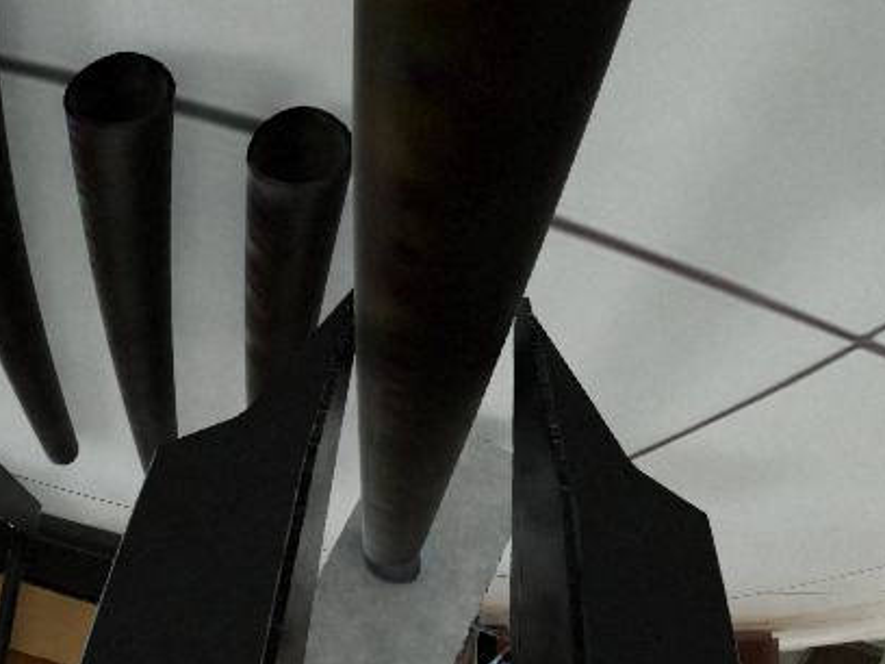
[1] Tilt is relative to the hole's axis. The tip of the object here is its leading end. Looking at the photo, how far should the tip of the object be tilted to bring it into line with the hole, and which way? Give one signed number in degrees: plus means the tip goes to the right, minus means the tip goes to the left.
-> -3°

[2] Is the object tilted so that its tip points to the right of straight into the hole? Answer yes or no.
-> yes

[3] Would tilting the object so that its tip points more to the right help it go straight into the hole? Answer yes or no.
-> no

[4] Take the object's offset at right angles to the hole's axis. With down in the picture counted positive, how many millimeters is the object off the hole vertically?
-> -3 mm

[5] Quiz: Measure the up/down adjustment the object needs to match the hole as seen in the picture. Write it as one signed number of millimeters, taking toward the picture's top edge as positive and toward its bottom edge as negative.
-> -3 mm

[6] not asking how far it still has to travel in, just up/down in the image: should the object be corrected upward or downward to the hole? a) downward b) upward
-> a

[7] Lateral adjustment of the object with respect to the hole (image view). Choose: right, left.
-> Right

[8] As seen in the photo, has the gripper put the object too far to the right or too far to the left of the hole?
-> It has put it too far to the left.

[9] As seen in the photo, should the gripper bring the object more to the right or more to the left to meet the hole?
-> It should bring it more to the right.
